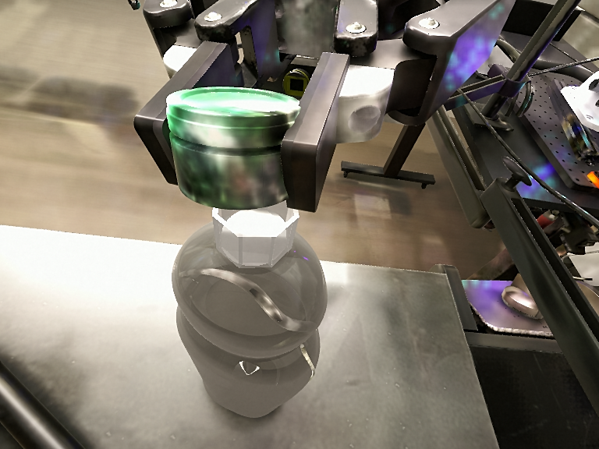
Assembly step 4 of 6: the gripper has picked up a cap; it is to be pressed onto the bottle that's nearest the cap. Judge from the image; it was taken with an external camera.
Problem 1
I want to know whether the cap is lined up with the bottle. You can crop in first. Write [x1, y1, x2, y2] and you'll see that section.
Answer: [170, 80, 380, 290]
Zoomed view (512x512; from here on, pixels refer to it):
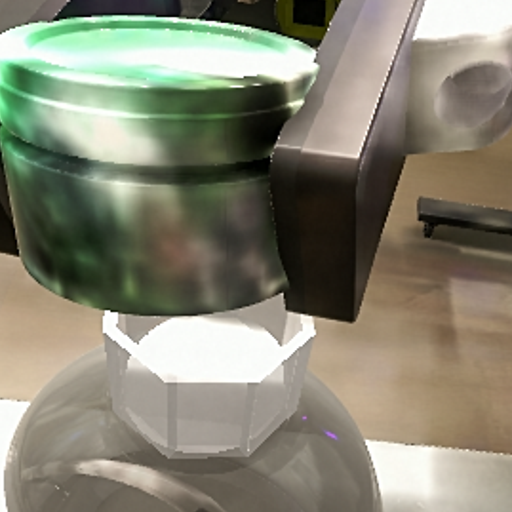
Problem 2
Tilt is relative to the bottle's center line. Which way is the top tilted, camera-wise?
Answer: Away from the camera.
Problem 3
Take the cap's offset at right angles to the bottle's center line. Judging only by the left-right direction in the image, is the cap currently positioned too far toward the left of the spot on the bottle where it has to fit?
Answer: Yes
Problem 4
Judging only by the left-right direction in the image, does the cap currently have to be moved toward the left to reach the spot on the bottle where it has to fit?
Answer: No
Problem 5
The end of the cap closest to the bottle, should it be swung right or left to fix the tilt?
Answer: It should be swung left.
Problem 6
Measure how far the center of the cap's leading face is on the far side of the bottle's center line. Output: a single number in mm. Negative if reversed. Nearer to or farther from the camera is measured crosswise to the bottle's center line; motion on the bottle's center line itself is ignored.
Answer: 0
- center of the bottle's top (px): [210, 299]
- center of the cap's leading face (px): [172, 244]
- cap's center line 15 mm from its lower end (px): [168, 100]
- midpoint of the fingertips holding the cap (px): [143, 224]
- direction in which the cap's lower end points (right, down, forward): [-0.08, 0.83, 0.55]
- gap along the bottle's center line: 8 mm
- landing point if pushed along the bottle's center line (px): [172, 295]
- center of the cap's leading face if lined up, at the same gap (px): [213, 249]
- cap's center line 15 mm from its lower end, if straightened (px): [172, 124]
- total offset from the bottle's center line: 4 mm
